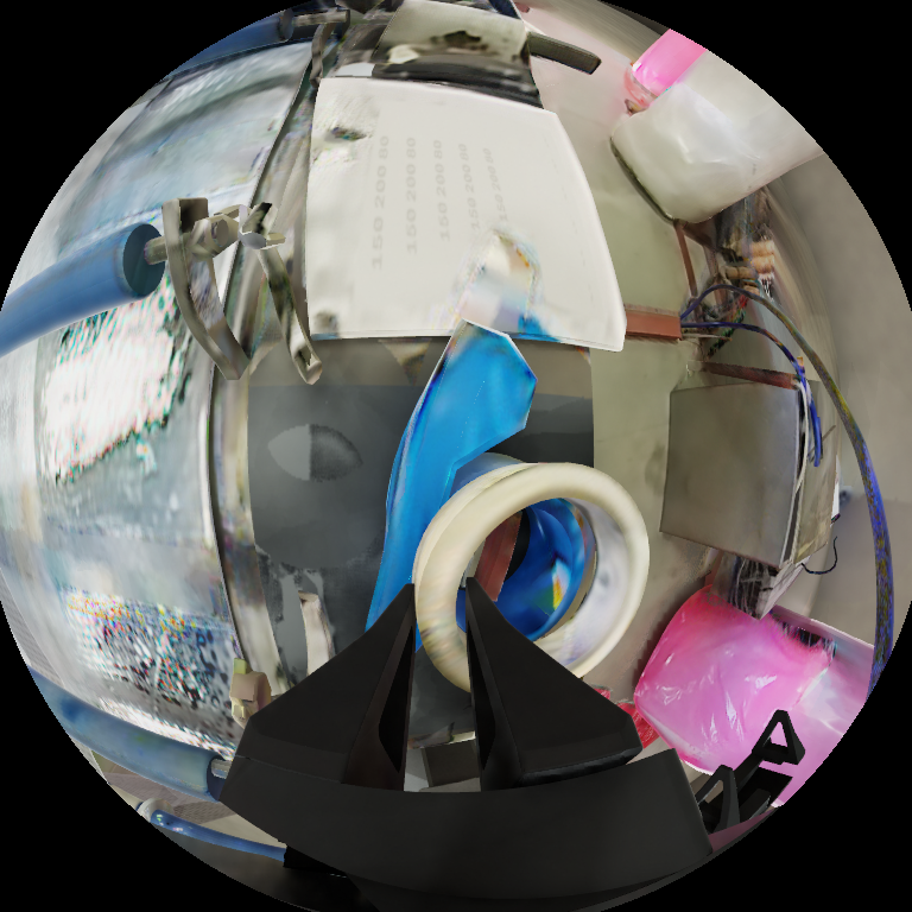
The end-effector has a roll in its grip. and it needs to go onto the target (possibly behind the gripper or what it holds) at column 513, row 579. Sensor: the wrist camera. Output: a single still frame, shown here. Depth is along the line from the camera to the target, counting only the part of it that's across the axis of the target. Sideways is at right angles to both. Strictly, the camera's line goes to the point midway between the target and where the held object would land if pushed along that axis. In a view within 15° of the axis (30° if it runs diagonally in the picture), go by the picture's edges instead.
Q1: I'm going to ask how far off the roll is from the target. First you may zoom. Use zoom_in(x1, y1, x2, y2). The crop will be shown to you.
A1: zoom_in(290, 340, 660, 710)
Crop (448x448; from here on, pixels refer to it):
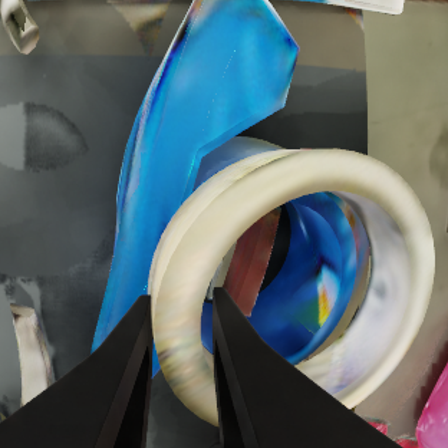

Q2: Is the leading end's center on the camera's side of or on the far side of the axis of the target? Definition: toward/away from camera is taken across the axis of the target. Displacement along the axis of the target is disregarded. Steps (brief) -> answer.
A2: Leading end at (288, 284), target at (270, 290)
Gap along the axis ≈ 16.4 mm
Pushed straight on, it lands at (271, 268)
Its miss has a component of 14.7 px towards the camera
Scale that way ≈ 2.1 px/mm
Offset = 14.7 / 2.1 = 7.0 mm
Answer: camera's side

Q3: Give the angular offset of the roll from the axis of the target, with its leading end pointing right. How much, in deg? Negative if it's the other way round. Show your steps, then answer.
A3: Leading end at (288, 284)
20 mm back along its center line: (317, 304)
If it were straight, that would be at (314, 308)
The difference has a component of 4.9 px right
At about 3.22 px/mm, that's 4.9 / 3.22 = 1.5 mm
Its back end leans asin(1.5 / 20) = 4° that way, so its leading end points left
Answer: -4

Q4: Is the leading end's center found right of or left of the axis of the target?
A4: right
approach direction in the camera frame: [-0.22, -0.06, 0.97]
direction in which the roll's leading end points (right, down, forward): [-0.26, 0.01, 0.96]
